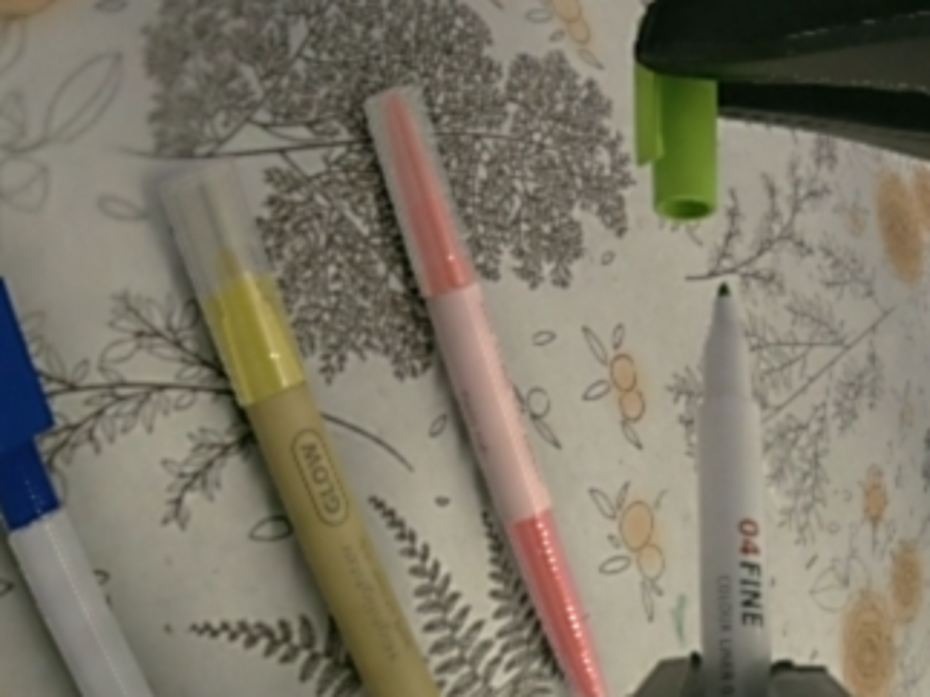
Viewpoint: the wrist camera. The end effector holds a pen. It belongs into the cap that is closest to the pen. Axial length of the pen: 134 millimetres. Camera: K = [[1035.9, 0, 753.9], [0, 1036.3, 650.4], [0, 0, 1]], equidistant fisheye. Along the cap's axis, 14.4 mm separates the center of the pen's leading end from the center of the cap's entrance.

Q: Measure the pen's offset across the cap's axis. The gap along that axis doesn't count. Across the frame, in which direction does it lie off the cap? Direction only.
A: right
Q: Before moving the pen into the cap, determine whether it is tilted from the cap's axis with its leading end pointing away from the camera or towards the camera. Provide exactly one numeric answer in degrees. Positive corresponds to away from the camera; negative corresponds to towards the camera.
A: 12.3
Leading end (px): (723, 282)
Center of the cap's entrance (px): (685, 209)
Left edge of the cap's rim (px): (660, 209)
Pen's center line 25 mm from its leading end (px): (727, 417)
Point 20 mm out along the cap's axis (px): (686, 318)
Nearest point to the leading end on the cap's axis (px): (686, 286)
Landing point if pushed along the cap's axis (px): (722, 204)
